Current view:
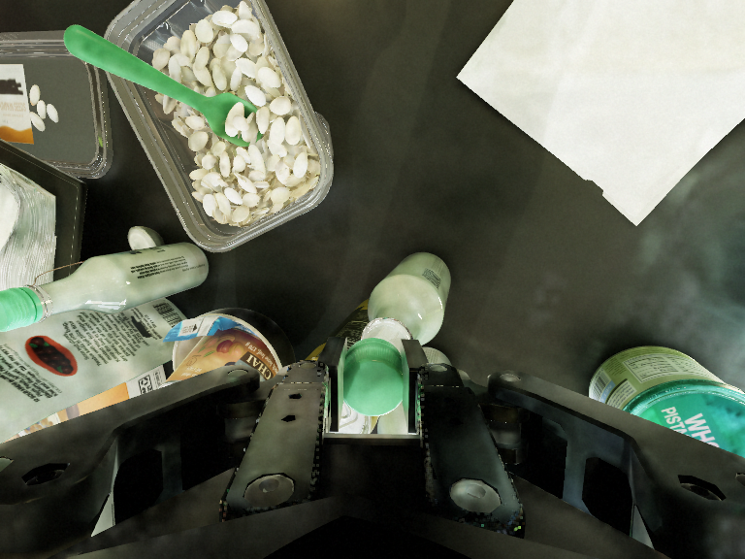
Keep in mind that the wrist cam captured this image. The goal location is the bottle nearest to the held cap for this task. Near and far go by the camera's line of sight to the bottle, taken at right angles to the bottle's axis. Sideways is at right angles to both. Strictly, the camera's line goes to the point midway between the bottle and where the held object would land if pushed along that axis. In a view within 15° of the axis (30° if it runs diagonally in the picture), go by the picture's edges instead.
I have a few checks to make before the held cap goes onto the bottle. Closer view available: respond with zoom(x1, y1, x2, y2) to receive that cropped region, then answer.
zoom(330, 310, 430, 410)
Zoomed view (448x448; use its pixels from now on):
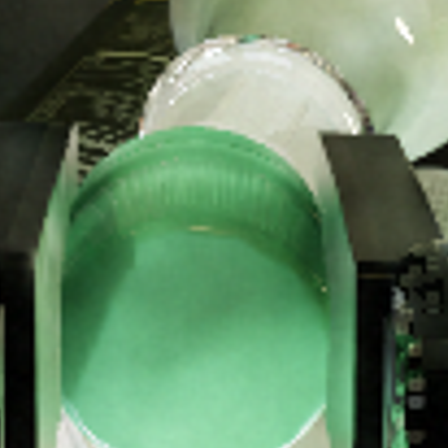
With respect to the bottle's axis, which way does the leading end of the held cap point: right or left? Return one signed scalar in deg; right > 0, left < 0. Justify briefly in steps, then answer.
Leading end at (194, 247)
10 mm back along its center line: (193, 303)
If it were straight, that would be at (165, 299)
The difference has a component of 26.5 px right
At about 11.46 px/mm, that's 26.5 / 11.46 = 2.3 mm
Its back end leans asin(2.3 / 10) = 13° that way, so its leading end points left
Answer: -13
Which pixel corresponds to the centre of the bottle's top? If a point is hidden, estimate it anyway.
(219, 218)
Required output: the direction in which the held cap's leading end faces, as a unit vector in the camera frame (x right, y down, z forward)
[0.01, -0.26, 0.97]
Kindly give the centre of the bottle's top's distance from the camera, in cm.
16.1 cm
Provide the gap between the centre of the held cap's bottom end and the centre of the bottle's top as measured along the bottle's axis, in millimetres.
9.7 mm
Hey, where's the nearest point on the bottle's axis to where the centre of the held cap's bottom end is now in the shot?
(194, 263)
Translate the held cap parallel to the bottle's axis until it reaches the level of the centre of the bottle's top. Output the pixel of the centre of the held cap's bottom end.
(219, 203)
